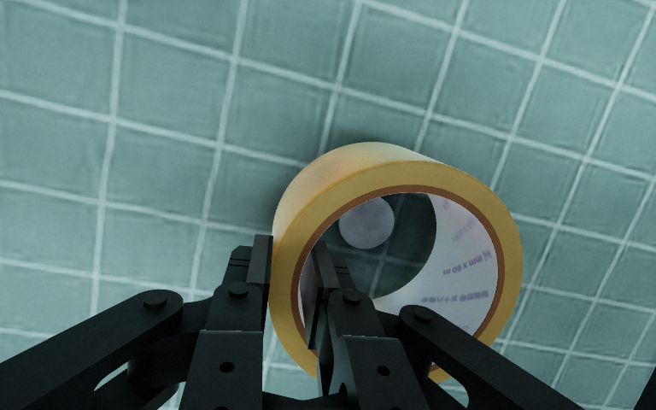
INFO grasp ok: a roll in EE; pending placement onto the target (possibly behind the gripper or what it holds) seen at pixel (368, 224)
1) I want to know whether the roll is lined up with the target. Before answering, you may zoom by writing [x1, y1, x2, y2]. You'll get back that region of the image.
[250, 70, 570, 390]
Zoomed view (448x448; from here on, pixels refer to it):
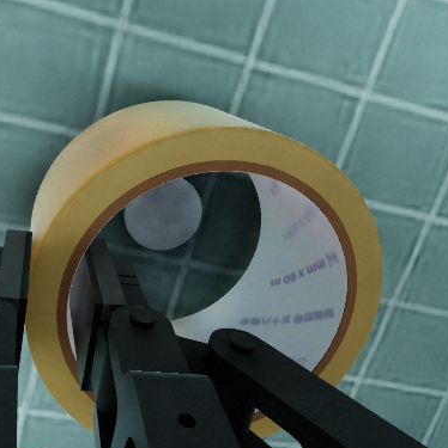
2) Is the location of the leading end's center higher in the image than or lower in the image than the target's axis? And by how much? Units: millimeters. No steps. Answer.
Lower, 6.1 mm
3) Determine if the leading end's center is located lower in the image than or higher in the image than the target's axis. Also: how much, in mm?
Lower, 6.1 mm
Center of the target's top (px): (165, 215)
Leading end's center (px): (163, 231)
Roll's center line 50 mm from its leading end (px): (206, 301)
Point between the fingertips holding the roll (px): (52, 277)
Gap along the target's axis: 0.4 mm
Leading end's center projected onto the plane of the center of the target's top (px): (162, 231)
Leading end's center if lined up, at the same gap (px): (165, 215)
